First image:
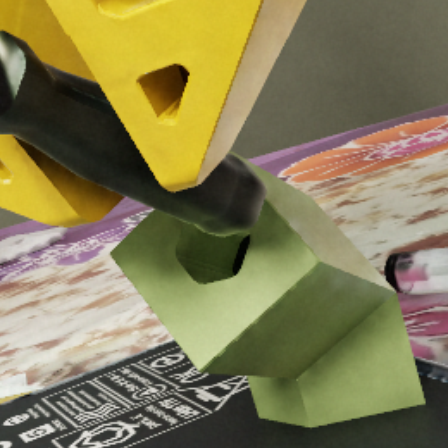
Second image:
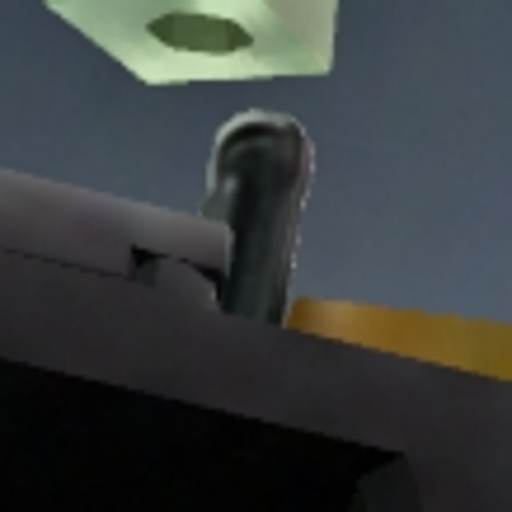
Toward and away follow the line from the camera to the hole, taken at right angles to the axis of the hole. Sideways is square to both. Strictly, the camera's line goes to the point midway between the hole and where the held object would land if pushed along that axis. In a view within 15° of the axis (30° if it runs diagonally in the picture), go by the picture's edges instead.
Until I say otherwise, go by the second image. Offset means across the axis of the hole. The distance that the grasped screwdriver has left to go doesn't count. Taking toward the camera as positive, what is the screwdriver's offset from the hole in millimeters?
1.9 mm
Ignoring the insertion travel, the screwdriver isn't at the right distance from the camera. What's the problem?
It's too close to the camera.
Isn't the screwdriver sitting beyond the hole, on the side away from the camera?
No
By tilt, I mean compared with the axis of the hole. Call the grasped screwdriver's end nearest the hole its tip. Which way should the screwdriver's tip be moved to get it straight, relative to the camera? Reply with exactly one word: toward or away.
toward
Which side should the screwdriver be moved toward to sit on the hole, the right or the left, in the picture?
left
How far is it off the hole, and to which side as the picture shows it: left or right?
8.3 mm to the right
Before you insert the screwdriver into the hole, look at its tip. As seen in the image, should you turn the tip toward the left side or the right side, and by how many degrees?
The left side, 5 degrees
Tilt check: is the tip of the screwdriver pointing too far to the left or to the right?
right
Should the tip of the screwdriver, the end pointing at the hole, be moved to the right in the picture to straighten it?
No
